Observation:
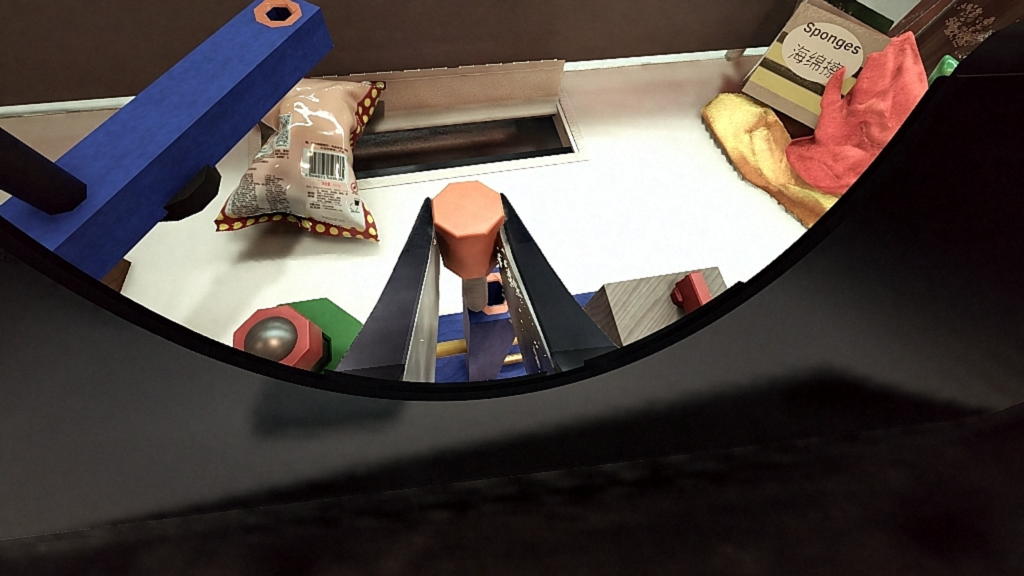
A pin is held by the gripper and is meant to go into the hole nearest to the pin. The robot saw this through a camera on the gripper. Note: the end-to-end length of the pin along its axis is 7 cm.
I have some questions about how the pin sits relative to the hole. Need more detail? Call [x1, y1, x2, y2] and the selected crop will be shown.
[410, 220, 530, 340]
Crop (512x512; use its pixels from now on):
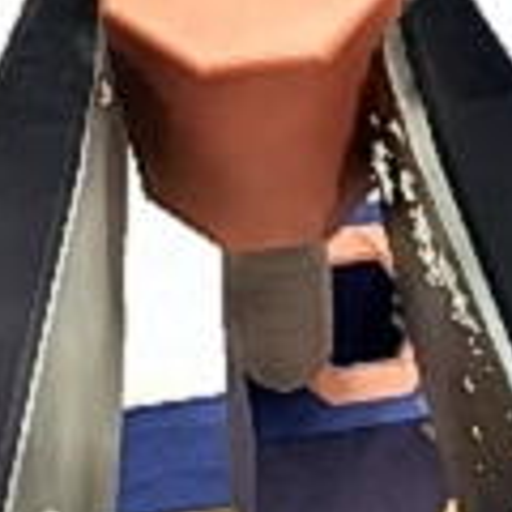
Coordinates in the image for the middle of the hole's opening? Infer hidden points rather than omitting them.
(355, 312)
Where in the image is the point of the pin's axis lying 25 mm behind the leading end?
(275, 254)
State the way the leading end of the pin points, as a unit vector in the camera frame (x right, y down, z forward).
[-0.05, 0.44, 0.90]
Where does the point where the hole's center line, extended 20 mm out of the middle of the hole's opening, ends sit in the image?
(368, 237)
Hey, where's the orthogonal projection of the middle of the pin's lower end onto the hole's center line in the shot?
(356, 309)
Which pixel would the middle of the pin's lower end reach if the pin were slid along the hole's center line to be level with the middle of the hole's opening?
(285, 365)
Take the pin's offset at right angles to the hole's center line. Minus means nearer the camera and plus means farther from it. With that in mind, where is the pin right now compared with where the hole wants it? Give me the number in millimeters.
-7.0 mm
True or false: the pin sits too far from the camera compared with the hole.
False
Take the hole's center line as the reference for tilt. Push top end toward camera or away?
toward
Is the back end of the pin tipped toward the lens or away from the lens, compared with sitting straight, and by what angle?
Away from the lens, 4°
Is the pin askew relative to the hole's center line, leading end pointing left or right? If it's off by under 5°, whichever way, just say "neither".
neither
